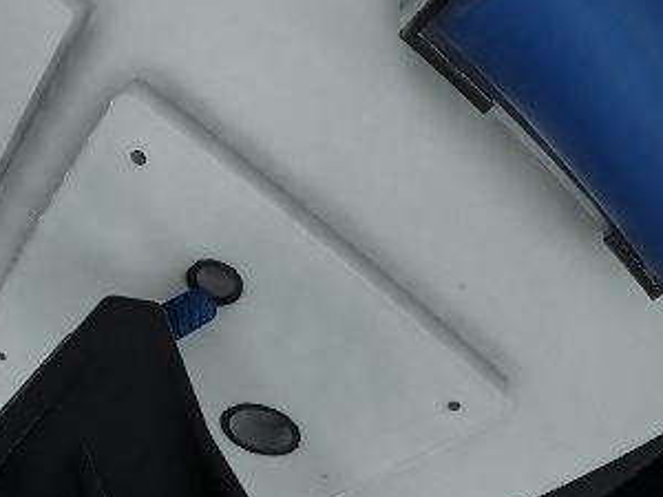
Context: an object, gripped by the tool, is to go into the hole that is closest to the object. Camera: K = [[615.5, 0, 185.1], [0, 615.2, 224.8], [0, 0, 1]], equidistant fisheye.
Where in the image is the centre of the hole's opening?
[214, 283]
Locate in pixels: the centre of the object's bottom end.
[201, 305]
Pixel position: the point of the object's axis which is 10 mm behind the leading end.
[172, 319]
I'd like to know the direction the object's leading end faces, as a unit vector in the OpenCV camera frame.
[0.62, -0.20, 0.76]
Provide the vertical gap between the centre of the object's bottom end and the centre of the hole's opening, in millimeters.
3.3 mm
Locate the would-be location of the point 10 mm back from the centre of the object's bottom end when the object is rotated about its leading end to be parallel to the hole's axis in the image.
[185, 335]
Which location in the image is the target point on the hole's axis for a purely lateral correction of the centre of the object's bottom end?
[209, 292]
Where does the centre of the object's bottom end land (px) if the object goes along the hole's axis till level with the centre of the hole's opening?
[206, 295]
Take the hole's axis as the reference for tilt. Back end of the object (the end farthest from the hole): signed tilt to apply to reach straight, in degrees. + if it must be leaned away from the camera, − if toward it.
9.1°
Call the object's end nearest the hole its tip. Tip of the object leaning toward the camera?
No
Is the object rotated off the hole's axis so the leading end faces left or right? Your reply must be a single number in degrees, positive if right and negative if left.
23.3
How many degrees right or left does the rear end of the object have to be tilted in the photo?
23.3° right.
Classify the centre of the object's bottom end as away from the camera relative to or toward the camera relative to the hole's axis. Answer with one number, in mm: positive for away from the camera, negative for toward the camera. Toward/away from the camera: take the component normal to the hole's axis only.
4.4
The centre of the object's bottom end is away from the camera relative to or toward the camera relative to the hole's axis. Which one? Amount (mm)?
away, 4.4 mm
